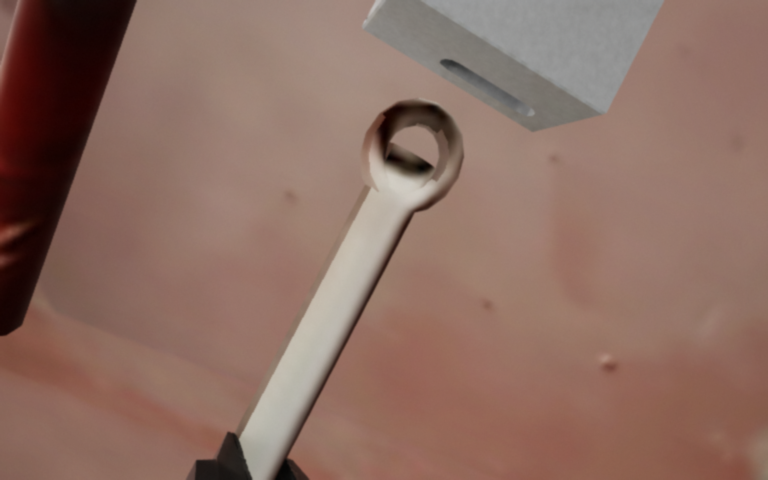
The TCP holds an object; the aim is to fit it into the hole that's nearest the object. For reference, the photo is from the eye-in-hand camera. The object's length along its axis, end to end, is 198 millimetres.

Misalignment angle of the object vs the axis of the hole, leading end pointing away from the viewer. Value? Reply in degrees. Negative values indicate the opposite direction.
-1
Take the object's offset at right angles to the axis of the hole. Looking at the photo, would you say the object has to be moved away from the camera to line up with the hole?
Yes
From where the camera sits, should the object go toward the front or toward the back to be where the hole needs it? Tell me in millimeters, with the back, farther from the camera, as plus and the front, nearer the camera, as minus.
+10.4 mm
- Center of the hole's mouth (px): (488,88)
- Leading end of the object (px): (439,103)
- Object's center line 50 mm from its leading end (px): (346,278)
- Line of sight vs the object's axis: 76°
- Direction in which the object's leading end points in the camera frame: [0.47, -0.88, 0.05]
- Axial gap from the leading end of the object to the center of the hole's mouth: 12.6 mm
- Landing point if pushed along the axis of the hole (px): (462,60)
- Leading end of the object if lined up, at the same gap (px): (466,129)
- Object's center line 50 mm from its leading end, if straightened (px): (346,278)
